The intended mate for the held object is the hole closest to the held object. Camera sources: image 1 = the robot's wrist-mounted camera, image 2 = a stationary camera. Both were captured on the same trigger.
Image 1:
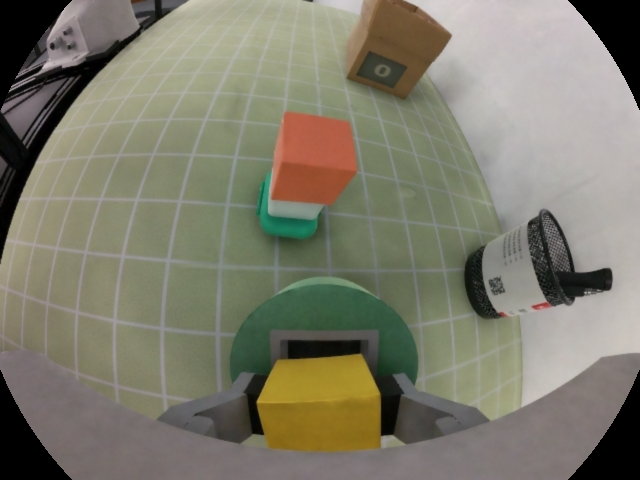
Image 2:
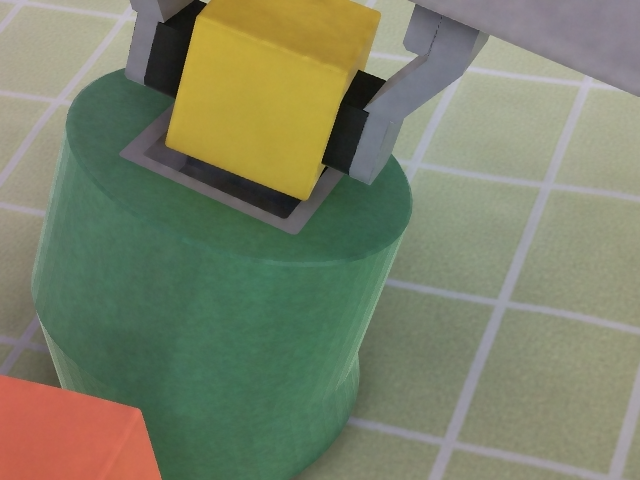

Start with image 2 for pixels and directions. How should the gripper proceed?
Roll the held object 5° clockwise, as seen from its tail end. Shift the held object 1.9 mm to the left and 6.1 mm nearer to the camera. Then slide it straight in.

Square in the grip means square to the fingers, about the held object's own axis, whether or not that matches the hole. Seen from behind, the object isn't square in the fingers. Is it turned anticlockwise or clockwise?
anticlockwise

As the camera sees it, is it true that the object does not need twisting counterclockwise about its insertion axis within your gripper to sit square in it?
Yes

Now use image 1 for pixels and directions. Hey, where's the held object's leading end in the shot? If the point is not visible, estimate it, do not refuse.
(322, 393)

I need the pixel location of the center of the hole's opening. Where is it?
(323, 379)

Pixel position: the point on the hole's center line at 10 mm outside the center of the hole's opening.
(323, 392)

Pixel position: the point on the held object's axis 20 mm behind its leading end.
(322, 421)

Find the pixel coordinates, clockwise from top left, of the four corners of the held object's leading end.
(276, 358), (362, 352), (365, 420), (287, 425)

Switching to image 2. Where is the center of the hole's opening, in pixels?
(244, 153)

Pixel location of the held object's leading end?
(256, 140)

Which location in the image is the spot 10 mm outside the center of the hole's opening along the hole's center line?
(255, 116)

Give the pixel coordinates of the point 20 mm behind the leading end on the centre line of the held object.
(280, 66)

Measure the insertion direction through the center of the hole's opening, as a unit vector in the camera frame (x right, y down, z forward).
[-0.28, 0.79, 0.54]

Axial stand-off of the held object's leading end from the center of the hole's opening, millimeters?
0.7 mm

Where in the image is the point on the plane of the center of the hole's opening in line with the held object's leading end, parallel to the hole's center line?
(256, 143)

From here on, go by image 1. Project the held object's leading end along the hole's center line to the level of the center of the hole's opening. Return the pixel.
(322, 392)

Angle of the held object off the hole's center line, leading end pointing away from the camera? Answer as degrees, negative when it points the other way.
0

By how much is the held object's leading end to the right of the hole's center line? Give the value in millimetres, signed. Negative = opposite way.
-0.4
